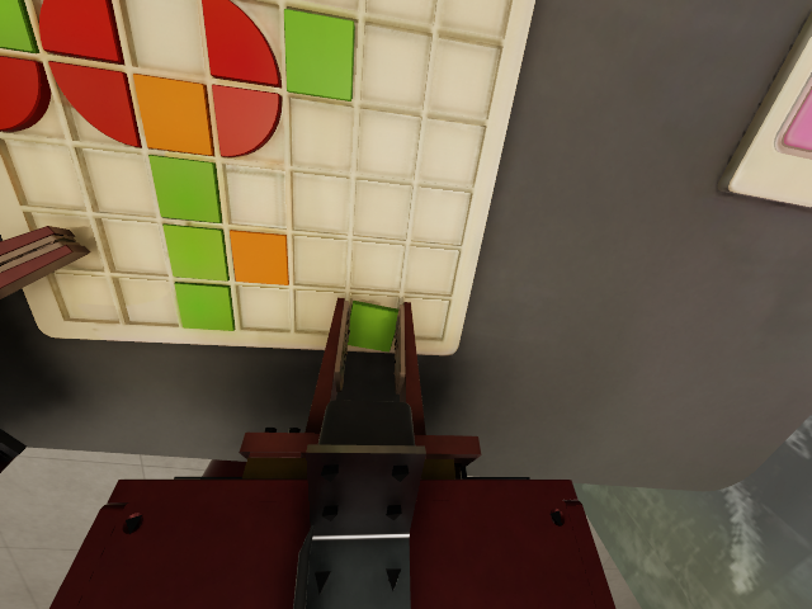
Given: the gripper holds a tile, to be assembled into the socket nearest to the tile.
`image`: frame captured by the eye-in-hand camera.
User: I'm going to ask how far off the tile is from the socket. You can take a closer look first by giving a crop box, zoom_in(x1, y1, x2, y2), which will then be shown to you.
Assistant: zoom_in(320, 260, 450, 390)
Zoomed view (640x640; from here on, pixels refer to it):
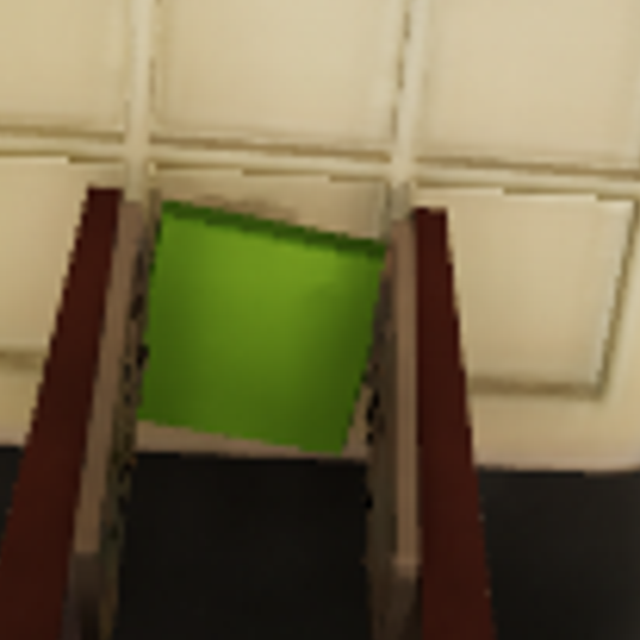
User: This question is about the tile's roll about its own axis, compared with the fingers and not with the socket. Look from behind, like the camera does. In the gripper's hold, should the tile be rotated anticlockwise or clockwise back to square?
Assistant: It should be rotated anticlockwise by 8 degrees.
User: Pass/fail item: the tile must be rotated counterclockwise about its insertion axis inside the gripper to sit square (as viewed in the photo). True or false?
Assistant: True
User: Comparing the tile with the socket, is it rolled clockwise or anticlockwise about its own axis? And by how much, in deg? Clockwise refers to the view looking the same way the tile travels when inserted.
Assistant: clockwise, 7 deg
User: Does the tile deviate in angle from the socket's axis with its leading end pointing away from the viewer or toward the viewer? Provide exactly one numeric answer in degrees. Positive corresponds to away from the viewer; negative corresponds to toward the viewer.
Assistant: -1
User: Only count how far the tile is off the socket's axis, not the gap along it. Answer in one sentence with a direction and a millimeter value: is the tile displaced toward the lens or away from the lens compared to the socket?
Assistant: It is displaced 5 mm away from the lens.
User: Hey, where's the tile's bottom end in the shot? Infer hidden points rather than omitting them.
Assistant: (256, 322)
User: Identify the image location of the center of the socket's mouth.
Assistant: (259, 280)
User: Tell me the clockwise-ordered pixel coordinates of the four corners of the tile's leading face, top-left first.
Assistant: (163, 197), (394, 243), (341, 437), (123, 398)
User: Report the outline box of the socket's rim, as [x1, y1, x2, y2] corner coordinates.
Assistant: [133, 160, 390, 391]
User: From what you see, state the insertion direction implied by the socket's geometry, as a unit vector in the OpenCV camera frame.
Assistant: [-0.08, -0.41, 0.91]
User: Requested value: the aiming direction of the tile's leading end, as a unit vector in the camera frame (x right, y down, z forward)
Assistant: [-0.07, -0.43, 0.90]
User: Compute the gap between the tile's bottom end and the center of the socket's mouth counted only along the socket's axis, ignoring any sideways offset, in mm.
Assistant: 1 mm
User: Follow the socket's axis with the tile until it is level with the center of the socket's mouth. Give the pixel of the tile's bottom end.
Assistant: (256, 319)
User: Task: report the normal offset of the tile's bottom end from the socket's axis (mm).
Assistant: 5 mm
